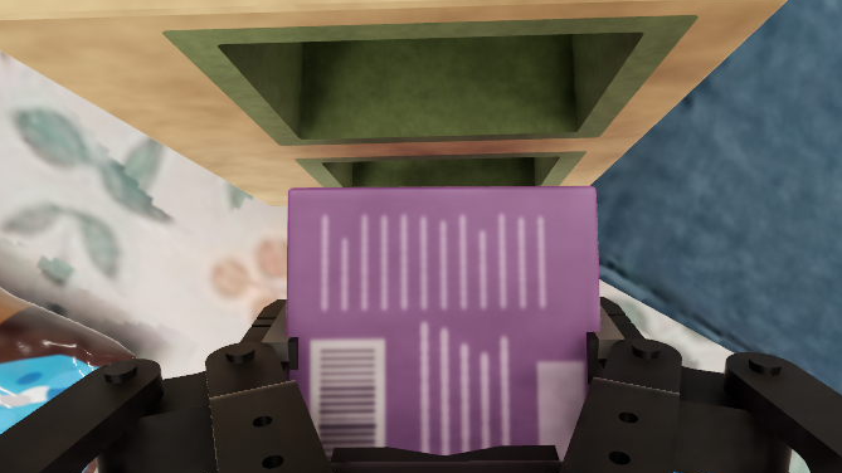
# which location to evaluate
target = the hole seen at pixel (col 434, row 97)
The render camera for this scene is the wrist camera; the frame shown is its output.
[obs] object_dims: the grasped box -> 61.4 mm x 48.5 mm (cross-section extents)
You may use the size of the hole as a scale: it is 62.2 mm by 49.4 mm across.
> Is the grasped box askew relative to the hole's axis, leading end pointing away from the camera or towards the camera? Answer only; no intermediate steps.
Towards

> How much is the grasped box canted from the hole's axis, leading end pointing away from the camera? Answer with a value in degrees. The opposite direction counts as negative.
-4

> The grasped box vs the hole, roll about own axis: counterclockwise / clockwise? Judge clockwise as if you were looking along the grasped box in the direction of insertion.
Clockwise

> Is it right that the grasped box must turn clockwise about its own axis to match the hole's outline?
No

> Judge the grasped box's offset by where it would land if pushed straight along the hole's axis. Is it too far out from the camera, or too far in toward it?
Too far out from the camera, 35 mm.

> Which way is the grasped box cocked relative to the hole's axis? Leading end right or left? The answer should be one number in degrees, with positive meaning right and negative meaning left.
1

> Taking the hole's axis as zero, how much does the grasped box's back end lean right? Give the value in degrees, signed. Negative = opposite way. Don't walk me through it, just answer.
-1
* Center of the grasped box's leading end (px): (440, 200)
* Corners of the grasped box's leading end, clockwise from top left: (286, 187), (597, 184), (548, 209), (327, 211)
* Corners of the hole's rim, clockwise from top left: (215, 44), (645, 31), (577, 132), (300, 139)
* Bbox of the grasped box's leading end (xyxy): [286, 184, 597, 211]
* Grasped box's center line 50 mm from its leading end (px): (442, 416)
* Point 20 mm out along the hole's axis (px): (436, 204)
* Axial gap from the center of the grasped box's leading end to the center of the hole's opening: 13 mm
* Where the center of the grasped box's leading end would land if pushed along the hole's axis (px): (439, 147)
